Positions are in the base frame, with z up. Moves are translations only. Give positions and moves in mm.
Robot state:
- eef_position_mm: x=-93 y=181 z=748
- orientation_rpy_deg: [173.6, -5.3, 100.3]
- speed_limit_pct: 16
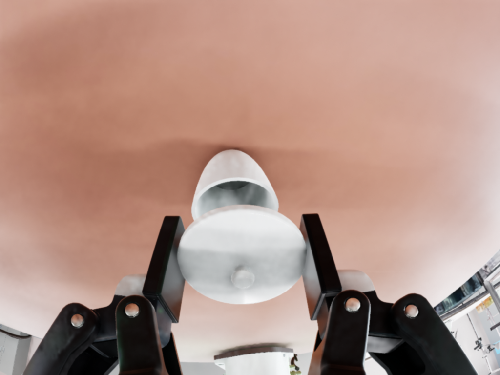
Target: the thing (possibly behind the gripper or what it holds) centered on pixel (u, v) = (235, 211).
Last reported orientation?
[173.6, -5.3, 100.3]
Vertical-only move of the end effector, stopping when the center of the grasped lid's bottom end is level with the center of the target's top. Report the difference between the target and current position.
x=0 y=0 z=-29
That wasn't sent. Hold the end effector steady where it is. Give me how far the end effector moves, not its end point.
x=0 y=0 z=0
